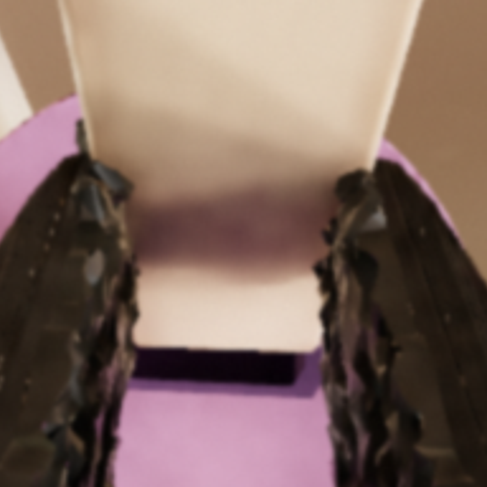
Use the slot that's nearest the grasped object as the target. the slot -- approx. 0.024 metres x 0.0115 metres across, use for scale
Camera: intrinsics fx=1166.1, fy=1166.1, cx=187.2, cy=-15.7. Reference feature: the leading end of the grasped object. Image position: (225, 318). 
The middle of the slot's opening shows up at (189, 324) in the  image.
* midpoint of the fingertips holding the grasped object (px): (228, 194)
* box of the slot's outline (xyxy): [68, 265, 305, 387]
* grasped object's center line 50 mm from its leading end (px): (234, 64)
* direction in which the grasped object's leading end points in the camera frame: [0.02, 0.54, 0.84]
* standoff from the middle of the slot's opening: 11 mm
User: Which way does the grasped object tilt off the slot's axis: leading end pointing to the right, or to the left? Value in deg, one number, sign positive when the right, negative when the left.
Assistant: -1
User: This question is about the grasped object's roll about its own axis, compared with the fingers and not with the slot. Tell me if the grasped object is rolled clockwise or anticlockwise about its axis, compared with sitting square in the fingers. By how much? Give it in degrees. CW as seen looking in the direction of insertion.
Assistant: clockwise, 1°
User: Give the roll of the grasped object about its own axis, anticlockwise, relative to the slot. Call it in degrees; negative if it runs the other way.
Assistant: 1
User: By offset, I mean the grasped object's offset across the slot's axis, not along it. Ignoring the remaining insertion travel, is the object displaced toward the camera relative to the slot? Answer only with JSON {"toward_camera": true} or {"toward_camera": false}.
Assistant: {"toward_camera": true}
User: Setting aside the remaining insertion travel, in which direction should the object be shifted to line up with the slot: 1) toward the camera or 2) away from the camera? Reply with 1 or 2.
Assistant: 2
